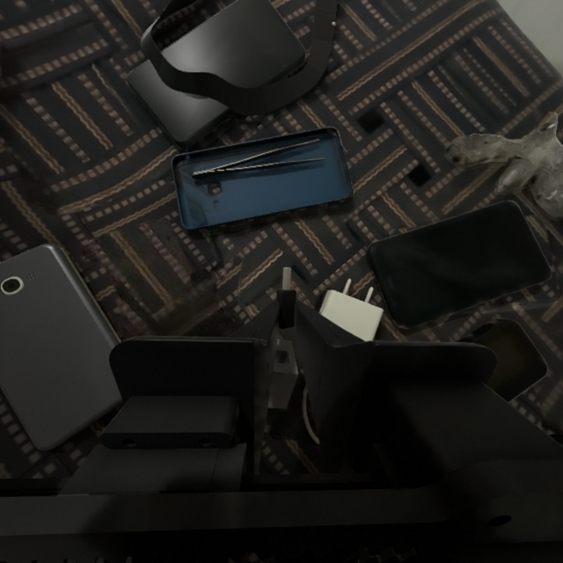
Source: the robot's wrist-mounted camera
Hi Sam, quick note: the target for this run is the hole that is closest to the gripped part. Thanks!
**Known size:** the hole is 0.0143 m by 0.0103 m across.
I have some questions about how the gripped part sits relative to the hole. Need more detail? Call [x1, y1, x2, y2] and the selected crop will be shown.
[210, 270, 340, 400]
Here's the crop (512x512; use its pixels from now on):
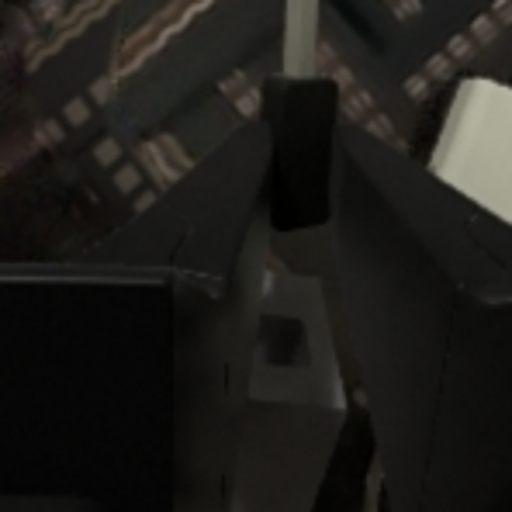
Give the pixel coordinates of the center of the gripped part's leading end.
[293, 222]
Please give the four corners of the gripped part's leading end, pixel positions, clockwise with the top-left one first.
[253, 220], [310, 209], [333, 225], [275, 237]
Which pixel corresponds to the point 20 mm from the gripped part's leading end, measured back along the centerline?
[299, 100]
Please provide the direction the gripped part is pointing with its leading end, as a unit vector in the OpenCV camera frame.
[-0.04, 0.99, 0.15]
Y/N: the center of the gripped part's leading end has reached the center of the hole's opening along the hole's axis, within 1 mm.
No
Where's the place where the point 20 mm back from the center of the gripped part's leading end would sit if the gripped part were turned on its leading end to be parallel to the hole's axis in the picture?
[325, 113]
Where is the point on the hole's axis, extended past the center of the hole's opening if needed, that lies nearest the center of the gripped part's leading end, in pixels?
[290, 253]
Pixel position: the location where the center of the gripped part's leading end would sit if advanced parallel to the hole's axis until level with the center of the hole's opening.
[269, 304]
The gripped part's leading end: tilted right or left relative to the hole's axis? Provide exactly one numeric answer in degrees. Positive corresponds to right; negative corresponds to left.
13.0
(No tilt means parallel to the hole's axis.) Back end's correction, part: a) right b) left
a
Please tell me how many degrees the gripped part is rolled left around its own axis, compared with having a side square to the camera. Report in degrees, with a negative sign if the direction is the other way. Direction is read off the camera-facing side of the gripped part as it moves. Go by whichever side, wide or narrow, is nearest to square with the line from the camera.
-32.8
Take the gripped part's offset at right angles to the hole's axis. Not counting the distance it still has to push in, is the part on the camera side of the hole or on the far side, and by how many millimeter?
On the far side, 8 mm.
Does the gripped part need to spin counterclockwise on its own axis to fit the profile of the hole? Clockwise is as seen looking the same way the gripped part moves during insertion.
No
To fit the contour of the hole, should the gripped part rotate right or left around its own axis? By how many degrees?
Left, 23.4°
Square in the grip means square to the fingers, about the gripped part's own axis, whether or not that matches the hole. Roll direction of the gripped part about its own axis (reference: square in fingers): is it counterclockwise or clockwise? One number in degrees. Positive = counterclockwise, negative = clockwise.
28.2
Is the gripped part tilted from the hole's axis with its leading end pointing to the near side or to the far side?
Near side
